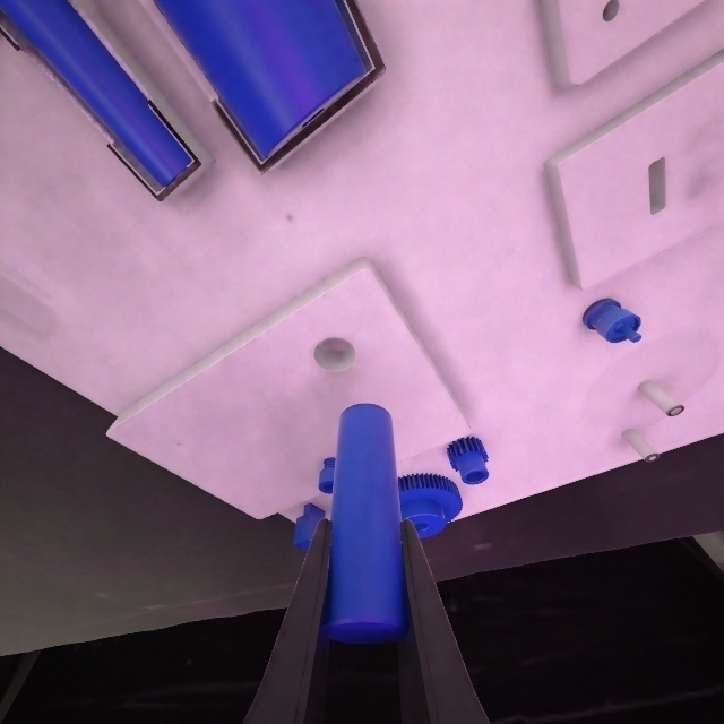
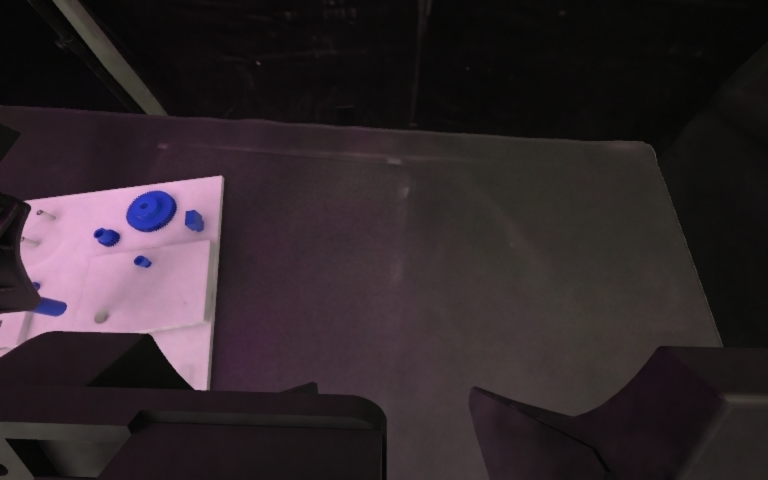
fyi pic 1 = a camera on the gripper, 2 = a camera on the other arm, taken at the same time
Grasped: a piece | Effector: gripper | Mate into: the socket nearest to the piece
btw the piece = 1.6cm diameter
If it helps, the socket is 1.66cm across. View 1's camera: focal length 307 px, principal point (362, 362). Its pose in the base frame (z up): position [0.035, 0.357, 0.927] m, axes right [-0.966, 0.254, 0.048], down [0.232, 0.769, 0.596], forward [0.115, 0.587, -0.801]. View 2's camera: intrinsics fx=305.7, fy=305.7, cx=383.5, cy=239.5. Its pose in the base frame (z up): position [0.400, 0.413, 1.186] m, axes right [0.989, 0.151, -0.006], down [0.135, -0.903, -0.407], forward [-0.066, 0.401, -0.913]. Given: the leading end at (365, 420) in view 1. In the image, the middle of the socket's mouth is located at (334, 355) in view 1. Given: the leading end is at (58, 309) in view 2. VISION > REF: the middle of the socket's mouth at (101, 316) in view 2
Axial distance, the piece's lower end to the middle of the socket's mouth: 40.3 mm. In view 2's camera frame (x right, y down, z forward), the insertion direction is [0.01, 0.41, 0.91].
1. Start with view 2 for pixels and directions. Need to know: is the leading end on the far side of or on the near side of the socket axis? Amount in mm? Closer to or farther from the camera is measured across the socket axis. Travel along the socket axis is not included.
far side, 11 mm
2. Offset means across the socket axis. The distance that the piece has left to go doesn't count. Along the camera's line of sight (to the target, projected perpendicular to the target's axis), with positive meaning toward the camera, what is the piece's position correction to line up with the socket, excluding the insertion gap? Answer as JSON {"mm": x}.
{"mm": 11}
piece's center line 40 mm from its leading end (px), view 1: (365, 574)
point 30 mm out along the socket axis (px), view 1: (332, 407)
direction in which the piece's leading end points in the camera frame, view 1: [0.01, -0.61, 0.79]
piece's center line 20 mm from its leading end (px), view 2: (40, 305)
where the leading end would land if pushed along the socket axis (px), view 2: (92, 315)
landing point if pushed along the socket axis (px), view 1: (359, 346)
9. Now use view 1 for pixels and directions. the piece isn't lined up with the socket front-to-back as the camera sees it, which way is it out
forward, toward the camera
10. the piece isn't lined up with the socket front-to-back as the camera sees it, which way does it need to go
back, away from the camera
